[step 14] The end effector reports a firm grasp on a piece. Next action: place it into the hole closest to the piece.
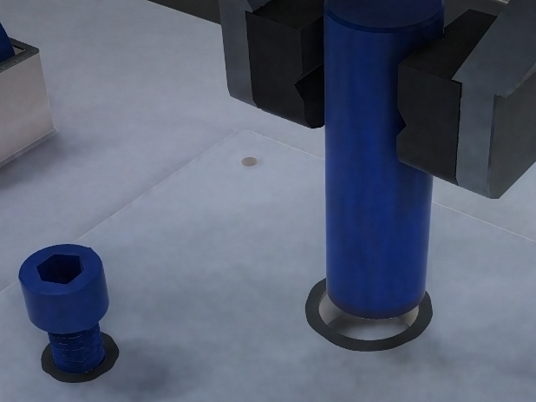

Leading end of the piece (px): (375, 288)
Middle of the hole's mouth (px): (368, 306)
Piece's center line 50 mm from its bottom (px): (383, 1)
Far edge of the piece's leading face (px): (376, 257)
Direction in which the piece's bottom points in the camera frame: [0.02, 0.75, 0.66]
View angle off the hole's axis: 50°
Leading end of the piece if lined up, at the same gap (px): (369, 268)
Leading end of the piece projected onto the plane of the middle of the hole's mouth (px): (374, 326)
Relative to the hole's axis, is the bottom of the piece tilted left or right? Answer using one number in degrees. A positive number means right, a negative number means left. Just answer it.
0
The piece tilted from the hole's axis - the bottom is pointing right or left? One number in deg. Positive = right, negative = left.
0
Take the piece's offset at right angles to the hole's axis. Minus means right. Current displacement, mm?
-1.1 mm
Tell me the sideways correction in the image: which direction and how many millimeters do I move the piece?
Left, 1.1 mm
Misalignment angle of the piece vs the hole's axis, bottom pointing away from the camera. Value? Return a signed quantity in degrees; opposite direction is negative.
+1
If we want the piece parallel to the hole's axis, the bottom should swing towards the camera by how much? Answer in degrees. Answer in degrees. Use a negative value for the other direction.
+1
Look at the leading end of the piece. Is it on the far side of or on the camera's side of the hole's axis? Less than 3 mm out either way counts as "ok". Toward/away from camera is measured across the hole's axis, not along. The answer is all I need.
Camera's side
